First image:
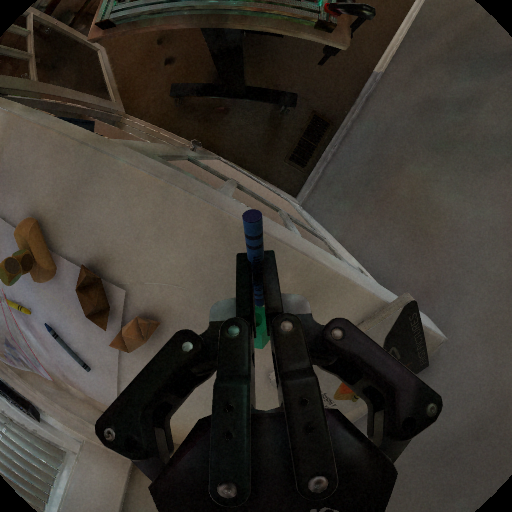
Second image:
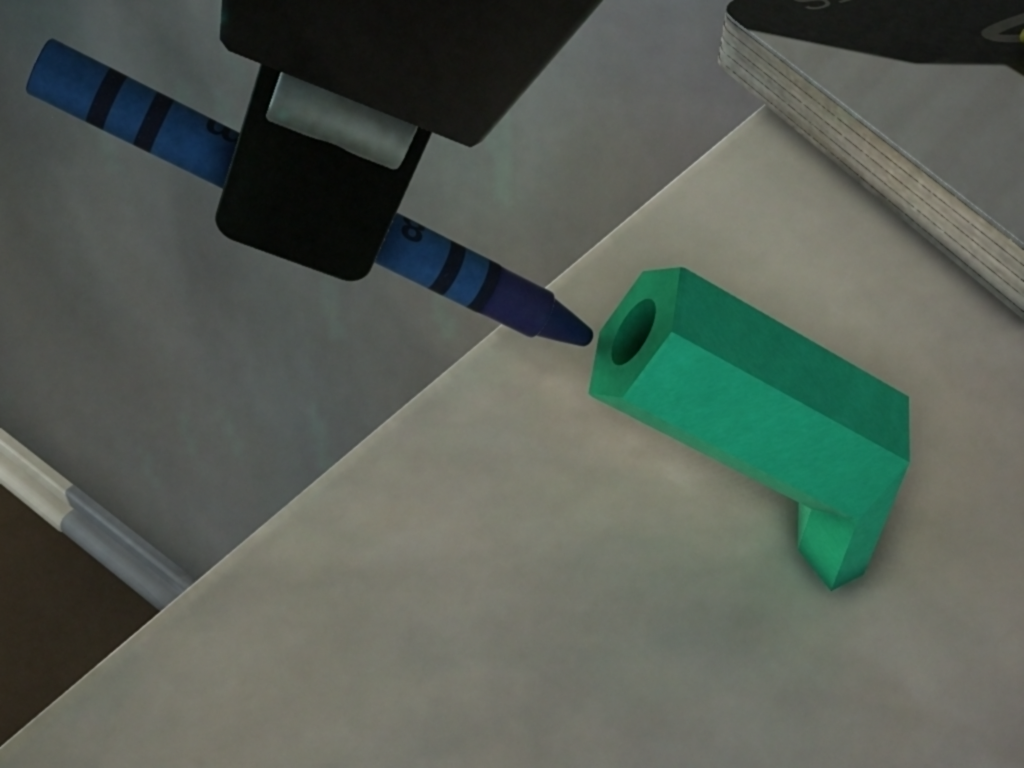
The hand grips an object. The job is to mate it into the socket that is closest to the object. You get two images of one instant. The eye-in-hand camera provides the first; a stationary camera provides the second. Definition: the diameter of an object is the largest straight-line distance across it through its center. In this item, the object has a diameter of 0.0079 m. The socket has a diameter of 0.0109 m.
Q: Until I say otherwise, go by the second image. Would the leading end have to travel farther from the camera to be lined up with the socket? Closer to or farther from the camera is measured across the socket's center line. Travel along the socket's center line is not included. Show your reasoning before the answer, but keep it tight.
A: The second image: leading end at (591, 339), socket at (633, 331)
The first image: leading end at (260, 307), socket at (254, 319)
Let g be the gap along the axis, d the offset away from the second image's camera, and s the offset downward in the second image
s ≈ 4.0 mm
In the second image it looks 5.1 mm out along the axis: 0.92 g + 0.4 d - 0.01 s = 5.1
In the first image it looks 5.2 mm across the axis (right is positive): 0.84 d - 0.54 s = 5.2
Solving: g = 1.8 mm, d = 8.8 mm
Answer: no
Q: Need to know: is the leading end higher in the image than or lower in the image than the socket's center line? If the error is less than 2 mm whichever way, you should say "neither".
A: lower
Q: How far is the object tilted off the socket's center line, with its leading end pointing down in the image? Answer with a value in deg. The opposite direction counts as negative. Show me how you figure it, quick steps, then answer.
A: Leading end at (591, 339)
50 mm back along its center line: (293, 191)
If it were straight, that would be at (297, 183)
The difference has a component of 9.1 px down in the image
At about 7.15 px/mm, that's 9.1 / 7.15 = 1.3 mm
Its tail end leans asin(1.3 / 50) = 1° that way, so its leading end points up in the image
Answer: -1
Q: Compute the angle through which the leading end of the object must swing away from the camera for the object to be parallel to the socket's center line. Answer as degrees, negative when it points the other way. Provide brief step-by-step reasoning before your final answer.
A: Leading end at (591, 339)
50 mm back along its center line: (293, 191)
If it were straight, that would be at (297, 183)
The difference has a component of 0.4 px farther from the camera
At about 0.7 px/mm, that's 0.4 / 0.7 = 0.6 mm
Its tail end leans asin(0.6 / 50) = 1° that way, so its leading end points closer to the camera
Answer: +1
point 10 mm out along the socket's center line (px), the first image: (253, 314)
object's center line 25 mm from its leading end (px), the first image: (258, 290)
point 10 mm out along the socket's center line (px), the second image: (577, 301)
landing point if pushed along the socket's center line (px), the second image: (600, 344)
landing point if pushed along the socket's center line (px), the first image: (260, 308)
